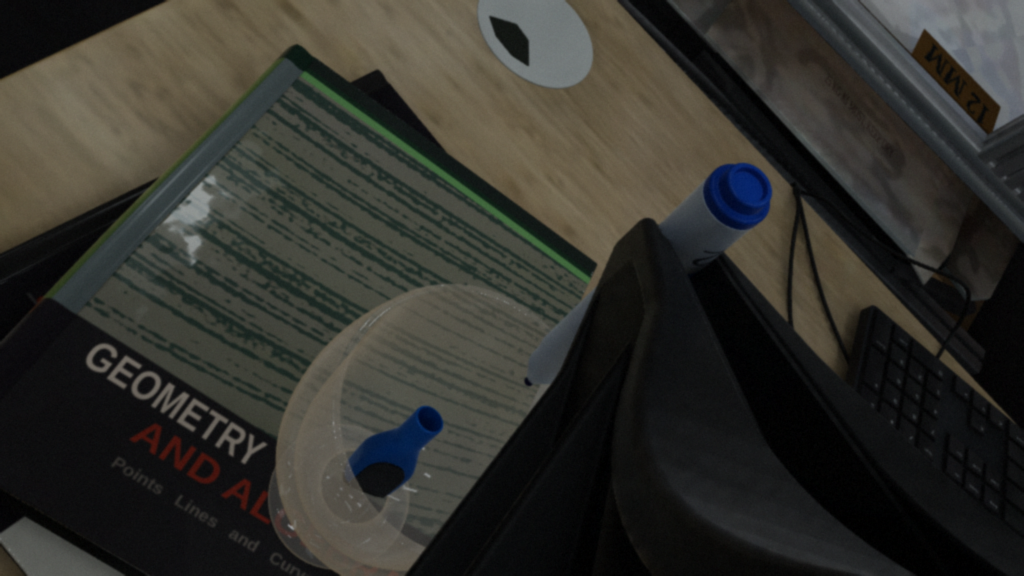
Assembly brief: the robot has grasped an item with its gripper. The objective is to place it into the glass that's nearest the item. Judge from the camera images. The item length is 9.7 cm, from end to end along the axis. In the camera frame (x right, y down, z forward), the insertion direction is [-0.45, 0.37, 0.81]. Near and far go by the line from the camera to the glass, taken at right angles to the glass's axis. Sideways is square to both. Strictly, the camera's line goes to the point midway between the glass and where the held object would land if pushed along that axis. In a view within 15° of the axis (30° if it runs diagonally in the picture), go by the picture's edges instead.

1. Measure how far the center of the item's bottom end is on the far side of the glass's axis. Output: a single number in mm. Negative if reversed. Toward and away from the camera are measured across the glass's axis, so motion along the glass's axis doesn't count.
1.4
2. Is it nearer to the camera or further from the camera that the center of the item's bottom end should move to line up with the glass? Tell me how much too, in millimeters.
1.4 mm nearer
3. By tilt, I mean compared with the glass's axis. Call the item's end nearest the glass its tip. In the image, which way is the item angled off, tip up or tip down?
Tip down
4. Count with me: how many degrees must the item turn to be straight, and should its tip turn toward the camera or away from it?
7 degrees, toward the camera.
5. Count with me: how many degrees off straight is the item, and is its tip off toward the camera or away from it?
7 degrees, away from the camera.
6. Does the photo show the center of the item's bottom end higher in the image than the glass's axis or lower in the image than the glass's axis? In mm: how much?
0.4 mm higher
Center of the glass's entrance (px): (473, 416)
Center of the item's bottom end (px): (527, 382)
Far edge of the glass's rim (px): (568, 360)
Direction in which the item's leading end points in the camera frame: [-0.31, 0.39, 0.86]
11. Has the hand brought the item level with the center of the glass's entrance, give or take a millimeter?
No
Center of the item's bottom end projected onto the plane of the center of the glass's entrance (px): (476, 413)
